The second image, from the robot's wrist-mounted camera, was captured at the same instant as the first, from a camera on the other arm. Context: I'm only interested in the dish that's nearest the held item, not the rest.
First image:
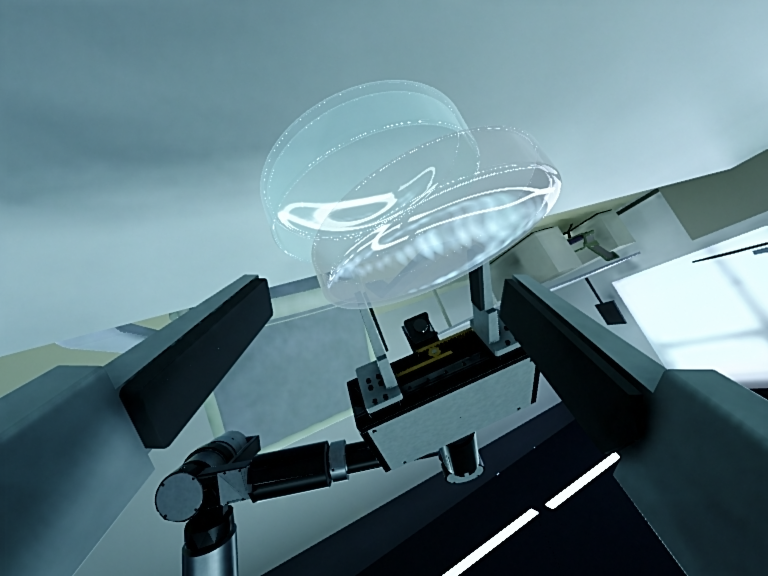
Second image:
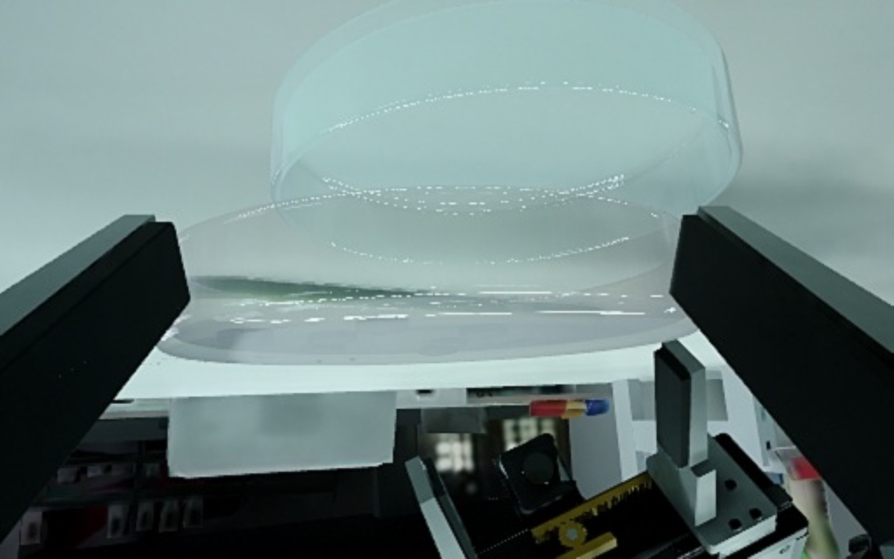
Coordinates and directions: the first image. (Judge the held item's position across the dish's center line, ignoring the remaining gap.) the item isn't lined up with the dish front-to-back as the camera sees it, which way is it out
back, away from the camera

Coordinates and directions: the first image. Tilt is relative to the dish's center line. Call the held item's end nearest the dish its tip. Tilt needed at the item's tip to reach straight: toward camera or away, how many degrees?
Toward, 2°

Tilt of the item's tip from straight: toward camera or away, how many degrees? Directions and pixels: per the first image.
Away, 2°

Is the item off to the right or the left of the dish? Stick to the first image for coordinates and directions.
It's off to the right.

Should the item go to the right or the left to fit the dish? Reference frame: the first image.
It should go to the left.

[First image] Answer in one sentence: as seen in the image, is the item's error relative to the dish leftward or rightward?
Its error is rightward.
